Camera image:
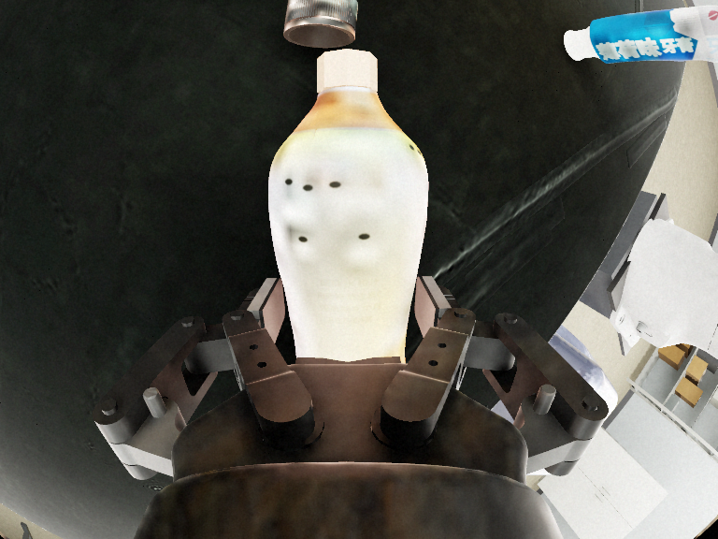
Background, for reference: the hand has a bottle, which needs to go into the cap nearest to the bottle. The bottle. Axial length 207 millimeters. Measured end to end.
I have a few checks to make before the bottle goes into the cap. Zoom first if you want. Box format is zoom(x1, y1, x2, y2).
zoom(210, 0, 540, 330)
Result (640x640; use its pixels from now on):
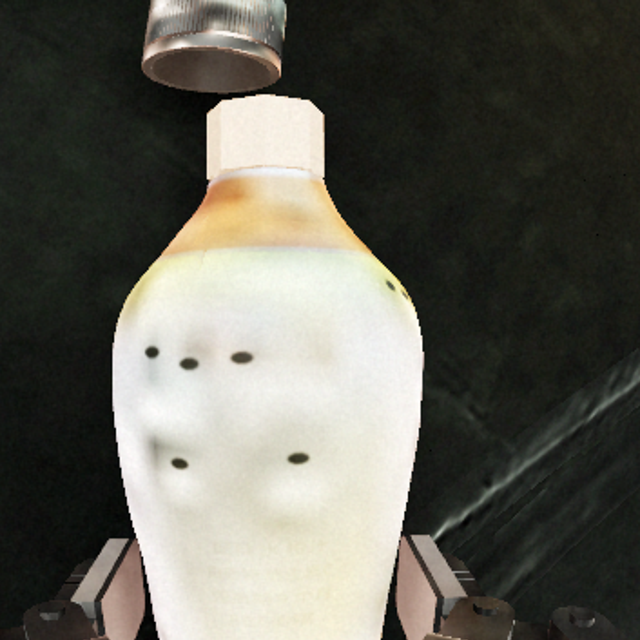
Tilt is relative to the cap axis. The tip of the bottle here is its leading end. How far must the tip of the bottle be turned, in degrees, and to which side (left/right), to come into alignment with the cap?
5 degrees, right
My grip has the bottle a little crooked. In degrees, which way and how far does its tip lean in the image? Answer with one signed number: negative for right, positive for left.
5°
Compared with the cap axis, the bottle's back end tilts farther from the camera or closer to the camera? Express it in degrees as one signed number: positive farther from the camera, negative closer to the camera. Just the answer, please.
-1
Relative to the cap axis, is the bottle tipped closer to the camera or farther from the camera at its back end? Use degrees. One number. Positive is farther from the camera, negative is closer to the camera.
-1
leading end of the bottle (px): [264, 112]
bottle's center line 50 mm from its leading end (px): [266, 331]
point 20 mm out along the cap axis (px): [202, 151]
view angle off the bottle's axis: 72 degrees
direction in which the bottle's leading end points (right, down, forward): [0.00, -0.94, -0.35]
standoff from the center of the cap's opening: 10 mm
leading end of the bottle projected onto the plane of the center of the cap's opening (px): [269, 70]
